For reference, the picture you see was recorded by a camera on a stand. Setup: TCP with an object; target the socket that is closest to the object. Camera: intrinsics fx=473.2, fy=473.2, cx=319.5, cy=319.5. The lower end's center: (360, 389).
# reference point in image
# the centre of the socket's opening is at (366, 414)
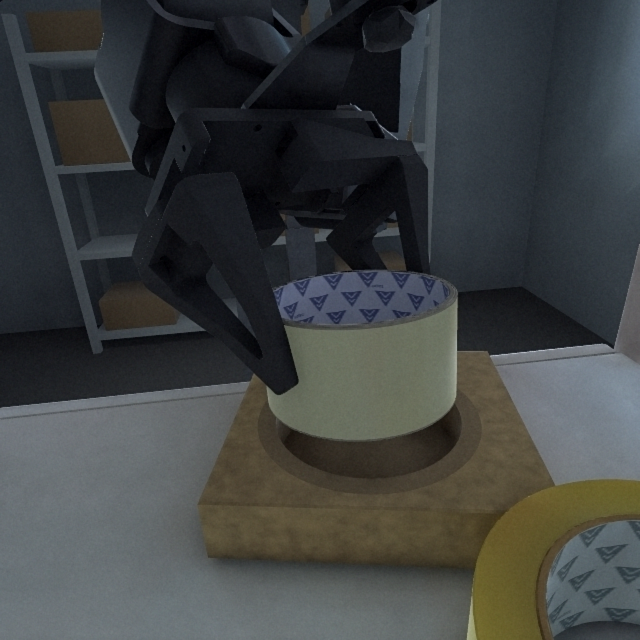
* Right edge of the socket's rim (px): (460, 414)
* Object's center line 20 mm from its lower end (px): (358, 348)
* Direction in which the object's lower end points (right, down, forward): [0.08, 0.94, 0.32]
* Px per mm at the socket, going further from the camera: 1.2
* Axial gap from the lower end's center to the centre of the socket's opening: 17.5 mm
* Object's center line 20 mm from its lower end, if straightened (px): (359, 350)
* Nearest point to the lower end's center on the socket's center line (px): (366, 382)
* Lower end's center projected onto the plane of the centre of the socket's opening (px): (361, 422)

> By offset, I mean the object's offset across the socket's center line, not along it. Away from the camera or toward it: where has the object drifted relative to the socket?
Toward it

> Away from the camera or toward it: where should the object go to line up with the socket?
Away from it

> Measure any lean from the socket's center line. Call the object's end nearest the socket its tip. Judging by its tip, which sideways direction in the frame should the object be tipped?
Left

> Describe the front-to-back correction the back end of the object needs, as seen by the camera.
Leaning toward the camera

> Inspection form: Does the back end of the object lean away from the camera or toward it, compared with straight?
The back end leans 4° away from the camera.

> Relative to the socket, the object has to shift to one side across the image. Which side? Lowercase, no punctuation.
right

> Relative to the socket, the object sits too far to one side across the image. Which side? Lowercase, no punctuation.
left
